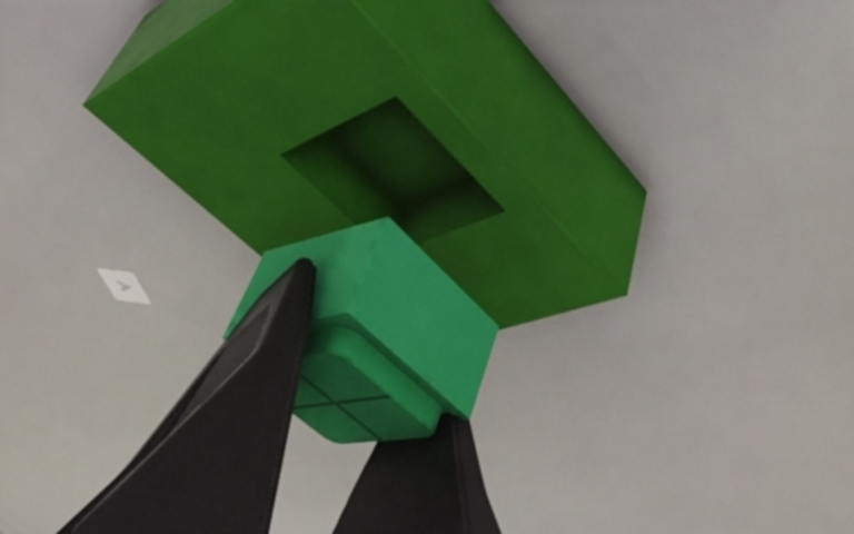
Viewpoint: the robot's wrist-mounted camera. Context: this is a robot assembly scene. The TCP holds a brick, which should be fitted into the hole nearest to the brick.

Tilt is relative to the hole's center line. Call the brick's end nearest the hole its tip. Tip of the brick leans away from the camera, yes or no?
No

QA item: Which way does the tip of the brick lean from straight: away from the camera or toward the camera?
The tip leans 3.6° toward the camera.

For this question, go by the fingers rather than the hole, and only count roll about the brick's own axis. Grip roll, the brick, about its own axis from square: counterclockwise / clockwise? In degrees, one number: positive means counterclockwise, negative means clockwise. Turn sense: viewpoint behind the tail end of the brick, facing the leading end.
-9.4

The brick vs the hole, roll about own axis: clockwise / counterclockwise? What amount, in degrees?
Clockwise, 2.7°

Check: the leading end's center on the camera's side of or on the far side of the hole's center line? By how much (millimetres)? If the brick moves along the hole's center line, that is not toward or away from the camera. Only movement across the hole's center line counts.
Camera's side, 11 mm

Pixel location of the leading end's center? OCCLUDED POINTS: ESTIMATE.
(380,288)

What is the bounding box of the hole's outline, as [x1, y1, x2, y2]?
[279, 95, 506, 254]

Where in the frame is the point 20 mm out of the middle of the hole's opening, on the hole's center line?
(362,254)

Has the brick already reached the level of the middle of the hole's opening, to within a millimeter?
No

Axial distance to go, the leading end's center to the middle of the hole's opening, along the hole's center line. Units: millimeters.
34 mm

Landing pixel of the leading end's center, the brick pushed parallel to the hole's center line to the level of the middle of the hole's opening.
(429,158)

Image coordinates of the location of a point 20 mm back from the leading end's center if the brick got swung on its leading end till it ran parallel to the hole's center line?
(346,380)
